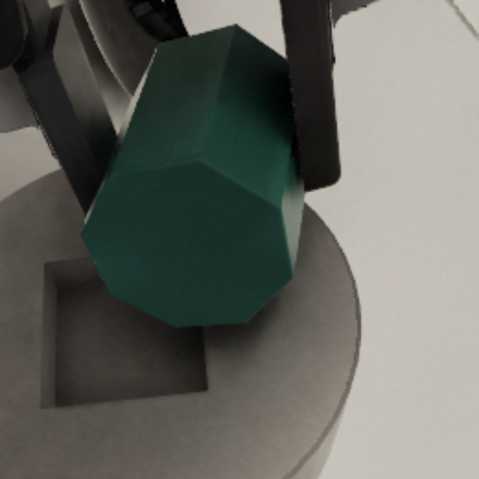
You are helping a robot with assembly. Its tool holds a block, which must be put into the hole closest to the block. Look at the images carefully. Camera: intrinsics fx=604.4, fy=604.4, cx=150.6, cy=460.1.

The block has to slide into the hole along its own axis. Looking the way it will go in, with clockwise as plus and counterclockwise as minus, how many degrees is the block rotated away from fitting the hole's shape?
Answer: +13°

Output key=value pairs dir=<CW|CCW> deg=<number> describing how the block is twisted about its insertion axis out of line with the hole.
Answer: dir=CW deg=13

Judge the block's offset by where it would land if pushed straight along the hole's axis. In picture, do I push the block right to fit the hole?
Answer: No

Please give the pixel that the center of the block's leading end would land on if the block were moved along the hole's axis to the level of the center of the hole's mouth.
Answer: (225, 276)

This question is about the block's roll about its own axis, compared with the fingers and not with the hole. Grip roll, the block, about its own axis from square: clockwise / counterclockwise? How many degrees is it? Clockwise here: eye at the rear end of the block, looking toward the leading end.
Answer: Clockwise, 11°

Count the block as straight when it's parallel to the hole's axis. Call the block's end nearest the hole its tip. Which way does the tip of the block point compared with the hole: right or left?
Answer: Right

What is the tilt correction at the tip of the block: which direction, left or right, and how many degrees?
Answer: Left, 8°

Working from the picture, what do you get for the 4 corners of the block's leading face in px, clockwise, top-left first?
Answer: (200, 205), (275, 194), (253, 323), (168, 328)

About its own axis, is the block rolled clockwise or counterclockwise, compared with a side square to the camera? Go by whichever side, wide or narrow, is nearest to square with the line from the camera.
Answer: Clockwise

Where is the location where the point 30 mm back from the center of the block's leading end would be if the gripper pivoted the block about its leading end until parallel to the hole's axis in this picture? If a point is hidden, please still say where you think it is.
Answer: (217, 149)

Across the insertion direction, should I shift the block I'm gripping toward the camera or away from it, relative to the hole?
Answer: I should shift it toward the camera.

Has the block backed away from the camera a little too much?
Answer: Yes

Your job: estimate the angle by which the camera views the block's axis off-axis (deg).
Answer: 51°

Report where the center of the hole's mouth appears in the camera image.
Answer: (120, 322)

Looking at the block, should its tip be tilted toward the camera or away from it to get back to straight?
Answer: away

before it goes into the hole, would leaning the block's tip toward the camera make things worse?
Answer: yes
